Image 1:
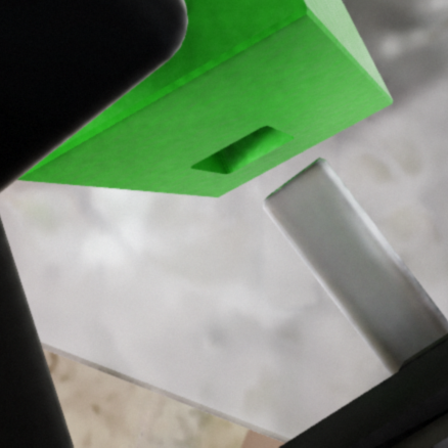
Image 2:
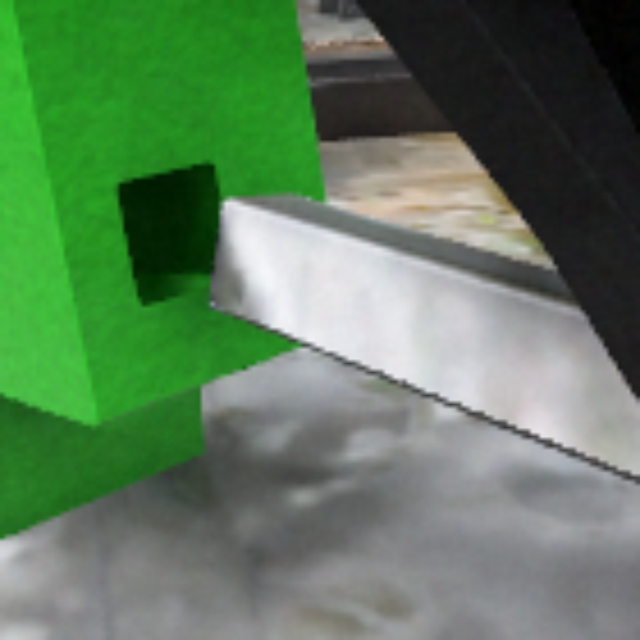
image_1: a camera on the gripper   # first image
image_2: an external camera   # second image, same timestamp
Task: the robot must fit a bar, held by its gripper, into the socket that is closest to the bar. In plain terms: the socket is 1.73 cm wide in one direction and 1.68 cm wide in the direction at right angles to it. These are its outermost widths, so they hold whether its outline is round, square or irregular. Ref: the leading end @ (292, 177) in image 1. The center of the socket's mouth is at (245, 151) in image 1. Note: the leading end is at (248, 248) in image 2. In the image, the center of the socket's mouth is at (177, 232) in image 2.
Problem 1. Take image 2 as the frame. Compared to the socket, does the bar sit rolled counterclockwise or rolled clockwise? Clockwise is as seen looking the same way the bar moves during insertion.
clockwise
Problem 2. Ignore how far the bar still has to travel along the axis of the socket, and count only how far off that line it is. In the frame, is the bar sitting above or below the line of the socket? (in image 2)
Below
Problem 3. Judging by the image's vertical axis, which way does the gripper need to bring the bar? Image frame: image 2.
Up
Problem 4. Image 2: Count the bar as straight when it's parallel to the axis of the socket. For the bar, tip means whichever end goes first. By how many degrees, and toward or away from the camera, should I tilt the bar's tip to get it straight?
12 degrees, away from the camera.
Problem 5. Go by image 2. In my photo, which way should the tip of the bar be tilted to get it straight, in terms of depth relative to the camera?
Away from the camera
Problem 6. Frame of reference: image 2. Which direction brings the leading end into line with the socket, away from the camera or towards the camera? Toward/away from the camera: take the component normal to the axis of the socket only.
towards
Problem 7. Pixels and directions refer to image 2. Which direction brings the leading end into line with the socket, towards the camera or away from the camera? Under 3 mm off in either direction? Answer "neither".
towards
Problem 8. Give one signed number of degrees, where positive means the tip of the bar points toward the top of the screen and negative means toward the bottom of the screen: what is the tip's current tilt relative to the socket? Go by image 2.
14
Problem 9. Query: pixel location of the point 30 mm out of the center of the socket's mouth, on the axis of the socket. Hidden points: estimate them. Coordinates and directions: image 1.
(309, 293)
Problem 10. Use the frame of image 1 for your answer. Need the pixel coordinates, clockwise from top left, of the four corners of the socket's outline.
(187, 167), (265, 124), (296, 137), (227, 174)
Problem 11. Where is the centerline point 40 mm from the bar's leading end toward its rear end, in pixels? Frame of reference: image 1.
(413, 336)
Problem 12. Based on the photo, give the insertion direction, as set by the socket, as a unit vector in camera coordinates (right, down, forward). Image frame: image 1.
[-0.44, -0.88, 0.19]
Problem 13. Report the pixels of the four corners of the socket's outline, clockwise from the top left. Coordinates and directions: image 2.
(114, 183), (214, 160), (234, 278), (139, 308)
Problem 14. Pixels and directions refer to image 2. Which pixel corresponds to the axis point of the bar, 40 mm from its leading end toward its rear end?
(512, 342)
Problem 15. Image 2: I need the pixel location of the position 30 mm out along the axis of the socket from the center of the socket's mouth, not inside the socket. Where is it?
(321, 236)
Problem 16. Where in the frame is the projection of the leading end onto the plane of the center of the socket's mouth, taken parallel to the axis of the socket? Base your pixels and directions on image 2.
(212, 246)
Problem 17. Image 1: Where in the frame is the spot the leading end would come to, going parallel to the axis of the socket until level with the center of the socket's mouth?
(275, 140)
